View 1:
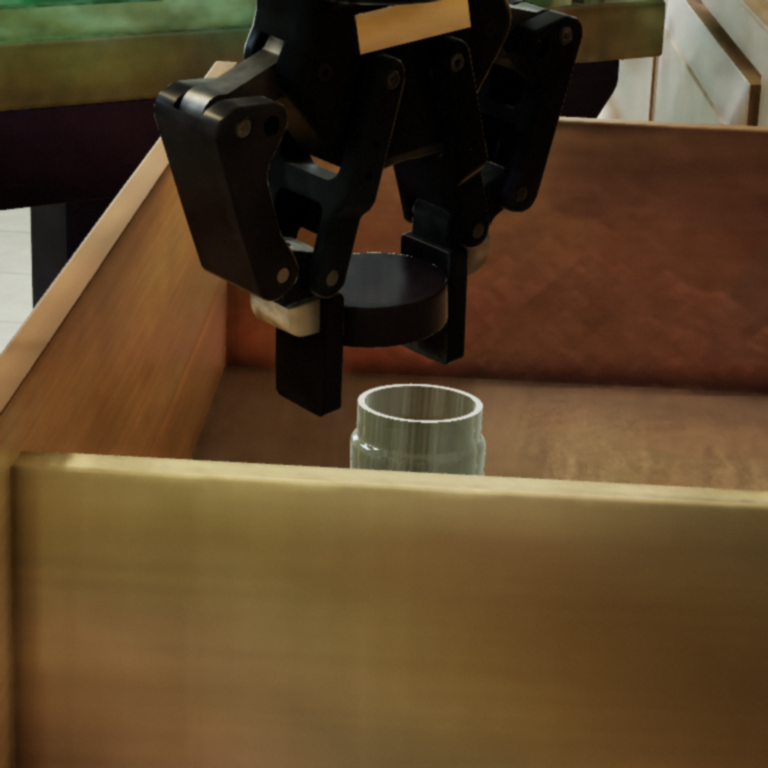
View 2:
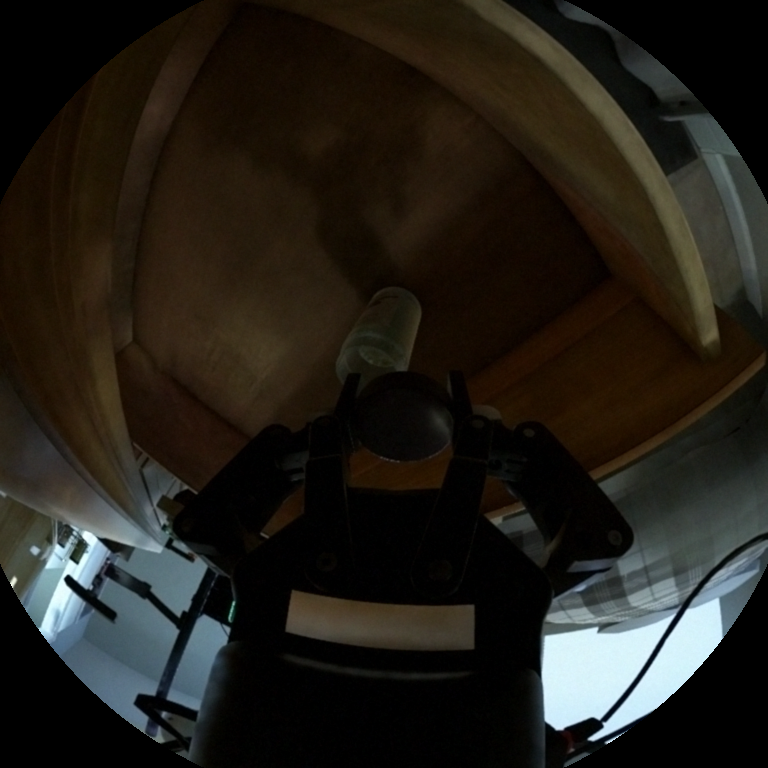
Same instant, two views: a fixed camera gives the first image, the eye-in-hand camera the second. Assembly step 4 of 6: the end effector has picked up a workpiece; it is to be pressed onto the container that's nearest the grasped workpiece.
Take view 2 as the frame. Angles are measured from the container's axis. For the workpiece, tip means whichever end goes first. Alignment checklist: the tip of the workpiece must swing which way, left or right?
right
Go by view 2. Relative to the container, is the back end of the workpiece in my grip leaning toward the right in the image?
Yes
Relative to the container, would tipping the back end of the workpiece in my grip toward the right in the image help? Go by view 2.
No
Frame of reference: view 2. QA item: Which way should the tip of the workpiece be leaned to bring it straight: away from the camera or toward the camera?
The tip should be leaned 6° toward the camera.
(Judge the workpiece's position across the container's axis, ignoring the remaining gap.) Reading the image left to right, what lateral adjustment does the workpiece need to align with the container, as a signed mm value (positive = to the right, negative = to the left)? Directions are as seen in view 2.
-23 mm
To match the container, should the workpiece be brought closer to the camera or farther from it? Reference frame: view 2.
Farther
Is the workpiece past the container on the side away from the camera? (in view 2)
No
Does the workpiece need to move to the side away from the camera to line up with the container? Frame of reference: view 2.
Yes
